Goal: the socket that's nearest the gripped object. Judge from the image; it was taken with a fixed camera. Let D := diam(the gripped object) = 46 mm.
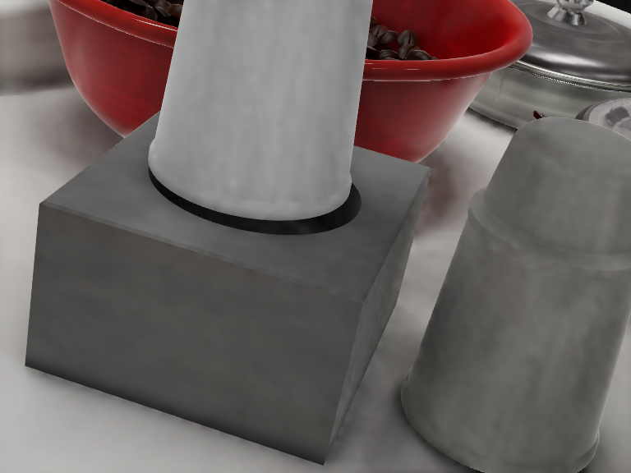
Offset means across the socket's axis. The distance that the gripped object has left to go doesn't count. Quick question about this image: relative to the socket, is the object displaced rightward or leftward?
It's displaced leftward.
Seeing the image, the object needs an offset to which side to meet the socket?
The right
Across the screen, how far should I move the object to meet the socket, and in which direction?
2 mm to the right
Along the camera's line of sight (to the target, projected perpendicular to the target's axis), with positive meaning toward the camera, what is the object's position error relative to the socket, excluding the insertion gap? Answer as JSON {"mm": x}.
{"mm": -2}
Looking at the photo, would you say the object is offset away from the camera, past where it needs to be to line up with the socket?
Yes
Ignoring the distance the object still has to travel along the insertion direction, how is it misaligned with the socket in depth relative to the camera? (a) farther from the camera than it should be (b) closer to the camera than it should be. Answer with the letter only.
a
